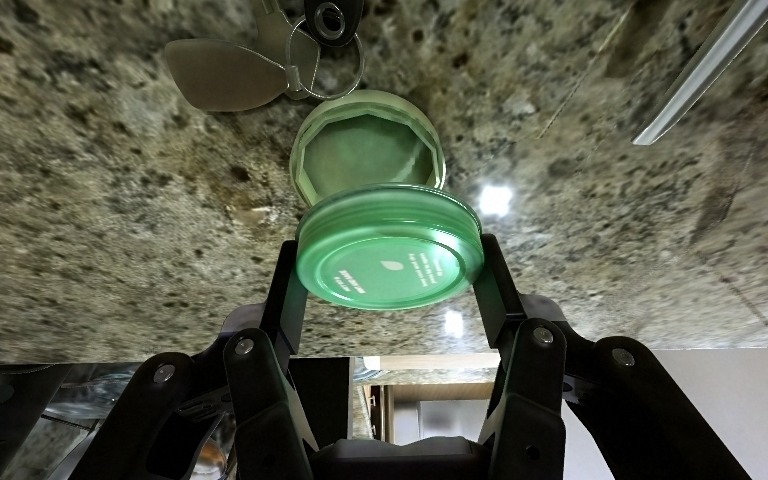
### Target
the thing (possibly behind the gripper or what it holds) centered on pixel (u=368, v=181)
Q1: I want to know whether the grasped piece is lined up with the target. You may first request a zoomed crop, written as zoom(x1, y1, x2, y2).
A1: zoom(230, 60, 540, 370)
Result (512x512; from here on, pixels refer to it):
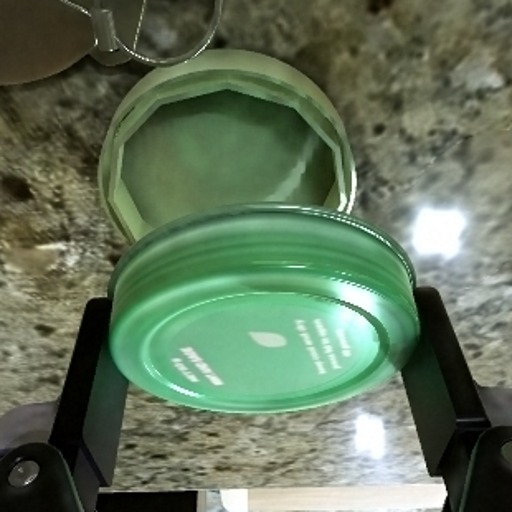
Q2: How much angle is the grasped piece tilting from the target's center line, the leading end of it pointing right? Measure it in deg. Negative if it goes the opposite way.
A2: -1
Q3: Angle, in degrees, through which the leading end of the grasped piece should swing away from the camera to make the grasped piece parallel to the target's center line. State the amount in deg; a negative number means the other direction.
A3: +9
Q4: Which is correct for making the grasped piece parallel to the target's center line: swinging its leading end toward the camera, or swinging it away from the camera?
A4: away
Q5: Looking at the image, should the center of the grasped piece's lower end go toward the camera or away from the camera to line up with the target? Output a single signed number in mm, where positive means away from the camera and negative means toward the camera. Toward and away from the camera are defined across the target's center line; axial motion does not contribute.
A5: -11.0
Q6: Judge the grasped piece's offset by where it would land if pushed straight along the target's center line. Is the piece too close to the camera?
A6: No.
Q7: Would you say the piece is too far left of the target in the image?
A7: No
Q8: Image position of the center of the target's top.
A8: (228, 201)
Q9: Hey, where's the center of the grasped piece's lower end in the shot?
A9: (262, 306)
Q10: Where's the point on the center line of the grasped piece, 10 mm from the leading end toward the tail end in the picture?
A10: (263, 342)
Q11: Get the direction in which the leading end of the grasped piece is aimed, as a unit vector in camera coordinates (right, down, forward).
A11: [-0.03, -0.83, 0.56]
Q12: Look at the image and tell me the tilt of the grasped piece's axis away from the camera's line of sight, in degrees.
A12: 57°
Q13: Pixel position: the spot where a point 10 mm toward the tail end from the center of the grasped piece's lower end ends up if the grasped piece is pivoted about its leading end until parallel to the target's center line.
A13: (263, 339)
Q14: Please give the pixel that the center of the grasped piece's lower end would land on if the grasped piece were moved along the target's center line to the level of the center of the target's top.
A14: (259, 233)
